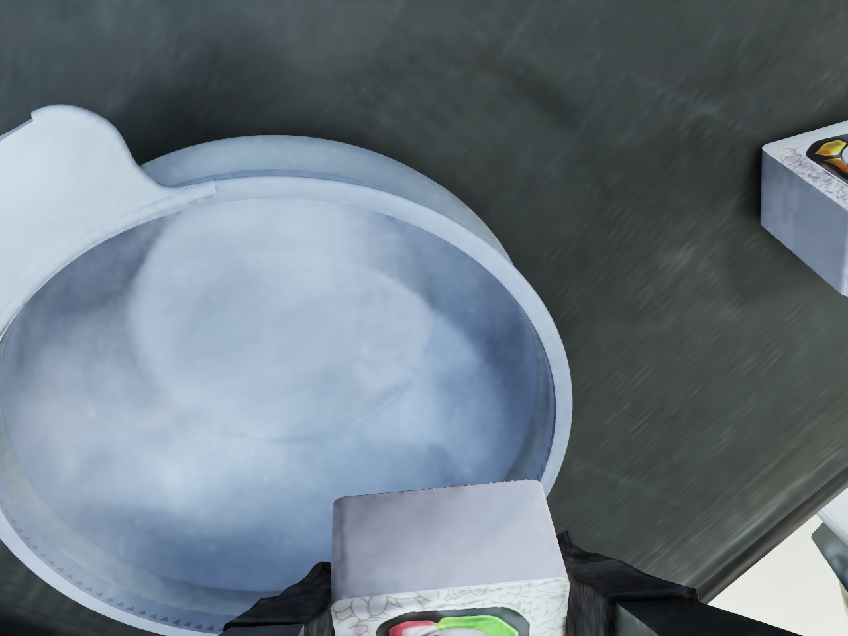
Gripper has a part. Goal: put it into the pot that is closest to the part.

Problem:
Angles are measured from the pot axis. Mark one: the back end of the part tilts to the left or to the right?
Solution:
left
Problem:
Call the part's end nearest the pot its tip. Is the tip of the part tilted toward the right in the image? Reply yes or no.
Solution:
yes
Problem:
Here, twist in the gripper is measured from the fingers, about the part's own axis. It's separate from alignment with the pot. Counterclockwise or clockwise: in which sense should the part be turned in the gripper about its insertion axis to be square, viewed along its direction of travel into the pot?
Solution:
Clockwise
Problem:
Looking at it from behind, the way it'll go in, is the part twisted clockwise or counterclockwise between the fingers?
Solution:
counterclockwise
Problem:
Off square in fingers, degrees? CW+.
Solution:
-2°
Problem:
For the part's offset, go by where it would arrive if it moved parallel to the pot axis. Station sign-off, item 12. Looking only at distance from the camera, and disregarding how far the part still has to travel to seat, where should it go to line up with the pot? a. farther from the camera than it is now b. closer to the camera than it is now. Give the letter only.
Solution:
b
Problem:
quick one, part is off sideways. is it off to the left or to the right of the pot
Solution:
to the right
